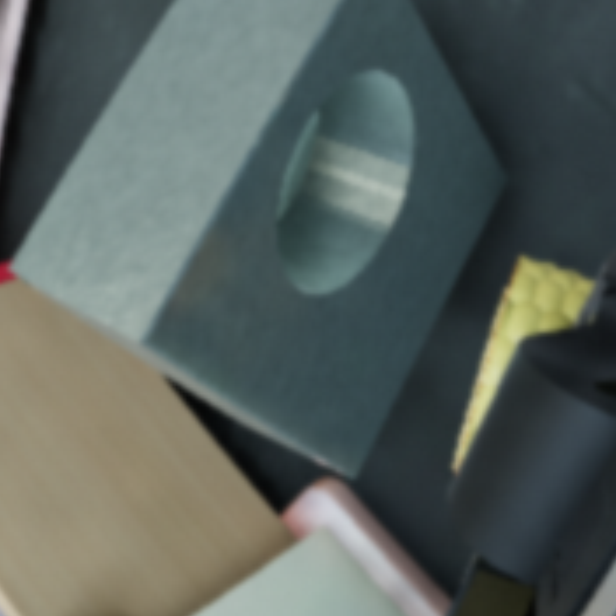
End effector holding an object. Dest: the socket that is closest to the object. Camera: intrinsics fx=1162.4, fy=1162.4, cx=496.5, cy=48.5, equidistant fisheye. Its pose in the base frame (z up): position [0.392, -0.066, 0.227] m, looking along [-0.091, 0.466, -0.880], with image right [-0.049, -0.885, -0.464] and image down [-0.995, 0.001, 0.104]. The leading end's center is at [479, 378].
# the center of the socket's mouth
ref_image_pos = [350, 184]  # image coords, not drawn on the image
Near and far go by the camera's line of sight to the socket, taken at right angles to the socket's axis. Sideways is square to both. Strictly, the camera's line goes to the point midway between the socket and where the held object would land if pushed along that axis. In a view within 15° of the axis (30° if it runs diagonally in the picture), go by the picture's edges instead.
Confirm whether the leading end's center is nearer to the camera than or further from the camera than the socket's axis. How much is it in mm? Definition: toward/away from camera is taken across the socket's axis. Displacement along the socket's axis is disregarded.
nearer, 13.6 mm
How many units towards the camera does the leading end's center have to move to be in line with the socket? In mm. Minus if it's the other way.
-13.6
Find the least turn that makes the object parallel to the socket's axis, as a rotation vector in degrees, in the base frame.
[-20, 5, 5]
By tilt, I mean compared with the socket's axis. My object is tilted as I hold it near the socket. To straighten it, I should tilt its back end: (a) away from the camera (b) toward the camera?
b
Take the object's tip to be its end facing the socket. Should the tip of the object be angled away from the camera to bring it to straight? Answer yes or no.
yes
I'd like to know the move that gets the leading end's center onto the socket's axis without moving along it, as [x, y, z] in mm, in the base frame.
[12.9, -3.2, -21.7]
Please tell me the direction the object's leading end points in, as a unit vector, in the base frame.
[0.30, 0.89, 0.35]
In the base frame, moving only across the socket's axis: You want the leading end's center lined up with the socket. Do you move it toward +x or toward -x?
+x
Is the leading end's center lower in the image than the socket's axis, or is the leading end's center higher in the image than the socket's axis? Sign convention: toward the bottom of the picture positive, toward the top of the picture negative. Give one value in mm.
21.5
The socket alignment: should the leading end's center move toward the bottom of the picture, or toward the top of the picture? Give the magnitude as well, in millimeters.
up, 21.5 mm
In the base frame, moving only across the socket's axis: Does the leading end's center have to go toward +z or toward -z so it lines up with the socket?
-z
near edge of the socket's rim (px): [292, 154]
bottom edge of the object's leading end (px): [443, 501]
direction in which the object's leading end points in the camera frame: [-0.96, -0.26, 0.08]
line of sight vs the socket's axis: 59.7 degrees
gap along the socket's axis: 40.4 mm
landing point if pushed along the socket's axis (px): [264, 286]
